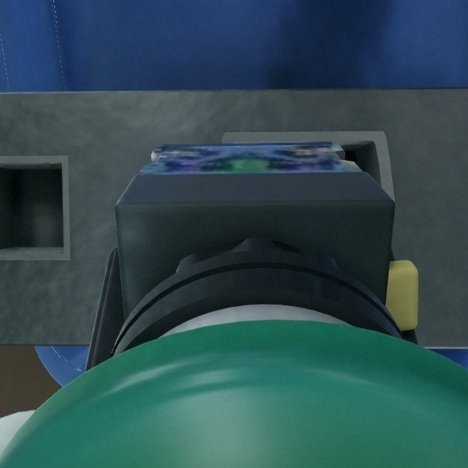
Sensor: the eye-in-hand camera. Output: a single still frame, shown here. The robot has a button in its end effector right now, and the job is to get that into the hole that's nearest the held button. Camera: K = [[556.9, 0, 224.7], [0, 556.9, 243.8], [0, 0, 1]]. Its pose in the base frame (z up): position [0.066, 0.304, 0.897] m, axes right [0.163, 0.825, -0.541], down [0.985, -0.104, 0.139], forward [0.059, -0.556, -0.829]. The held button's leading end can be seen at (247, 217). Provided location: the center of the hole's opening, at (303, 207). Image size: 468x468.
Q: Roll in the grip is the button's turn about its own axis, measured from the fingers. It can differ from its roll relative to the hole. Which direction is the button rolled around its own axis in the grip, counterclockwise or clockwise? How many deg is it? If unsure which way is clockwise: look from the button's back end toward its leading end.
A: Clockwise, 1 deg
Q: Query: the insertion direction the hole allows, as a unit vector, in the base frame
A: [0.00, -0.52, -0.86]
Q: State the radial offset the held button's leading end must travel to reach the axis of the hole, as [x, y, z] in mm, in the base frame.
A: [0.5, 12.3, -7.4]
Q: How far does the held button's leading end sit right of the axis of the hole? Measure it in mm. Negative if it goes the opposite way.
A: -14.2
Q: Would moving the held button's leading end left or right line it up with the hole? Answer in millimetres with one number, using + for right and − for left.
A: 14.2
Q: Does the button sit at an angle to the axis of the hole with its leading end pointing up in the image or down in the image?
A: Up
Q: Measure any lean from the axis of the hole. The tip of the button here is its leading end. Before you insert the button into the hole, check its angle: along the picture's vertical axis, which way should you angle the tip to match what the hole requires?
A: Down
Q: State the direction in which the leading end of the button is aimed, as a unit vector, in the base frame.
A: [-0.30, -0.47, -0.83]
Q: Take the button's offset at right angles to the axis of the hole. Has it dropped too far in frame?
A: Yes
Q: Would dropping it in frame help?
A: No
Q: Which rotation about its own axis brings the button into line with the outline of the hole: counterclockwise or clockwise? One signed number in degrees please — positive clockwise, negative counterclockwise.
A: 0
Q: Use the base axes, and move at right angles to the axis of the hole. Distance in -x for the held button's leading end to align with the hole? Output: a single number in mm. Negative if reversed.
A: -0.5
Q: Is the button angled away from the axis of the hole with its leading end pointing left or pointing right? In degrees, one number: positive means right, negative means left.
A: -1
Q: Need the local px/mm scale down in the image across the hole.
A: 4.0
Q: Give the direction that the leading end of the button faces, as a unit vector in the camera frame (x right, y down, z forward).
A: [0.01, -0.36, 0.93]
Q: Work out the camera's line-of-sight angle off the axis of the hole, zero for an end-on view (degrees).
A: 6 deg
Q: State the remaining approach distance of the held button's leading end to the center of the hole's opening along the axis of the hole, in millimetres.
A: Hard to tell from nearly end-on: probably 30 to 46 mm. A look from the side would help.
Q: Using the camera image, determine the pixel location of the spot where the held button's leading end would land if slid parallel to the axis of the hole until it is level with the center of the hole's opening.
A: (246, 214)
